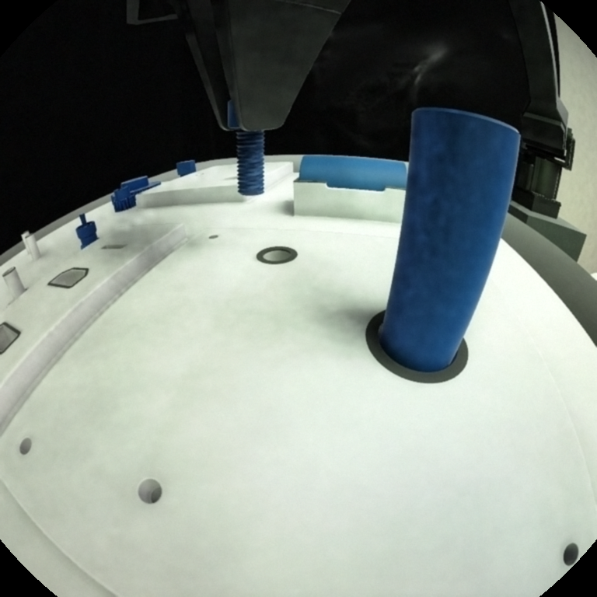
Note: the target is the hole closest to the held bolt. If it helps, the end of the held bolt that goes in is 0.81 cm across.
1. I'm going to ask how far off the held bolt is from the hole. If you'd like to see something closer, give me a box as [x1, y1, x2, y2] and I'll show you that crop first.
[210, 100, 400, 290]
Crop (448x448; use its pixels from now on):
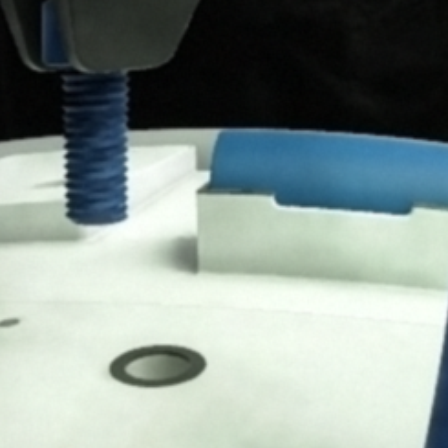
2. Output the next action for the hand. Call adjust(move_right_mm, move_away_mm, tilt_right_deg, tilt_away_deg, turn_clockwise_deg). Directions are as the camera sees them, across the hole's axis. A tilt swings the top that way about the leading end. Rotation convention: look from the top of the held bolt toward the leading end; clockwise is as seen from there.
adjust(6.5, -7.3, -3, 5, 0)
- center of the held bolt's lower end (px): (96, 217)
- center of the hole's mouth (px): (157, 364)
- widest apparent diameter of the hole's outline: 67 px
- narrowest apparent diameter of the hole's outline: 29 px
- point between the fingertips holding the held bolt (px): (100, 66)
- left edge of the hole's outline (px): (123, 367)
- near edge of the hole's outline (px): (160, 379)
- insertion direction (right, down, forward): [0.02, 0.82, 0.57]
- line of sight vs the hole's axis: 65°
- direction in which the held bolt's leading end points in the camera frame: [-0.05, 0.78, 0.63]
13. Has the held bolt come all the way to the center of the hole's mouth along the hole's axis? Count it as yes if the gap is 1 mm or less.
no
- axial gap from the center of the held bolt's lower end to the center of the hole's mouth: 19 mm
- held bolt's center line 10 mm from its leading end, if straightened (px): (91, 142)
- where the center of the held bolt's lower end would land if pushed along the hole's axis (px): (108, 346)
